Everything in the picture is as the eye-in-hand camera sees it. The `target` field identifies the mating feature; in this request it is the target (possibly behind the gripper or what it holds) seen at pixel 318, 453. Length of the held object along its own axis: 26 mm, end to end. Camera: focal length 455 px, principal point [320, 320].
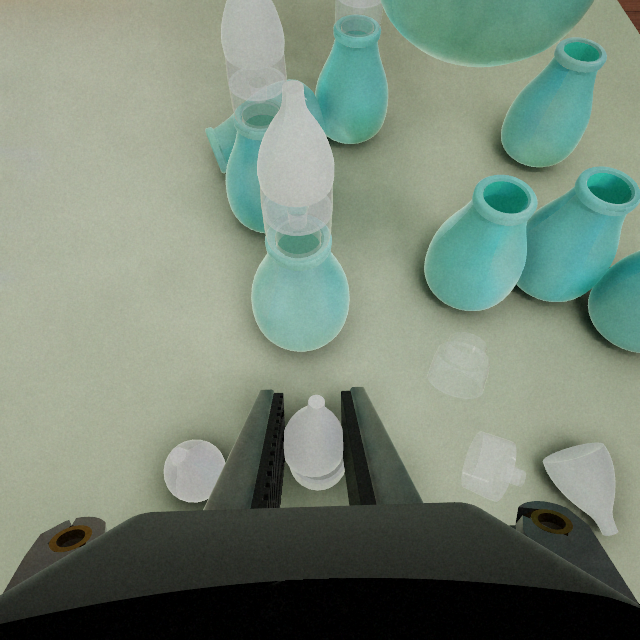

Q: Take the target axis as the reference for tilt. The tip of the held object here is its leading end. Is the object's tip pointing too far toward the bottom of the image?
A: Yes
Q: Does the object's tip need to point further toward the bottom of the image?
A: No
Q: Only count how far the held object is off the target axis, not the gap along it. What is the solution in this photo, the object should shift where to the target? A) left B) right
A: B
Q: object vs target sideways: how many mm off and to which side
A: 2 mm, left
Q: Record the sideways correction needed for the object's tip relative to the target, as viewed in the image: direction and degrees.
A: Right, 2°
